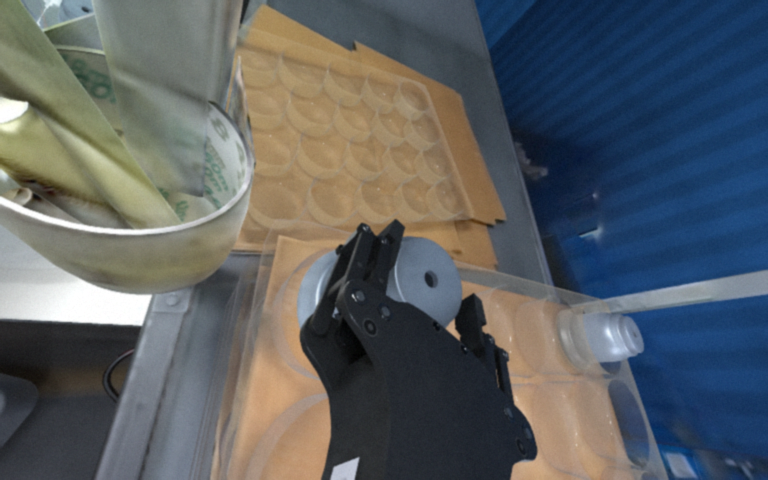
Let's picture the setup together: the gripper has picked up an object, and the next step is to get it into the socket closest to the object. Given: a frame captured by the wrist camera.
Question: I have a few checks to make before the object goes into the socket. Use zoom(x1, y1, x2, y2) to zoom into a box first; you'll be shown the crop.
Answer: zoom(210, 140, 510, 440)
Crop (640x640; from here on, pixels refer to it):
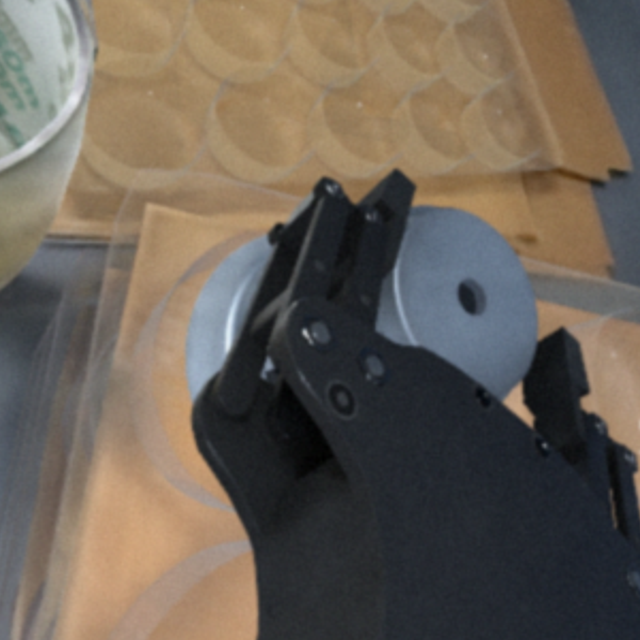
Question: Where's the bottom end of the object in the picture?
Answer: (312, 355)
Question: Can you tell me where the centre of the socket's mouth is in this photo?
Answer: (300, 360)
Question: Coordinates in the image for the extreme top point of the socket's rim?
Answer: (256, 226)
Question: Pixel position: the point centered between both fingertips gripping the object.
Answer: (469, 279)
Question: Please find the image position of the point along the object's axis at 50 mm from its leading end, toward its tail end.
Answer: (396, 324)
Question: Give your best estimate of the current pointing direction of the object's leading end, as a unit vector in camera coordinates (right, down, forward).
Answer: [-0.56, 0.36, 0.75]
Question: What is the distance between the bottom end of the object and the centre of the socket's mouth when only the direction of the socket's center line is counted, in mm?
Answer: 1.7 mm
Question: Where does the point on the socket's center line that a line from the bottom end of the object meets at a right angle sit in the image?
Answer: (302, 360)
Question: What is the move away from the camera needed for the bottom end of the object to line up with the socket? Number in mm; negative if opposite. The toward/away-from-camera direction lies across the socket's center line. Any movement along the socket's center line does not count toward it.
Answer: -4.5
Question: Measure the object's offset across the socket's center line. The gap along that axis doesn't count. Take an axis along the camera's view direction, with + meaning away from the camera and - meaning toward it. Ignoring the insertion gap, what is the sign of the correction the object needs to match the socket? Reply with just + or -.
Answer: -
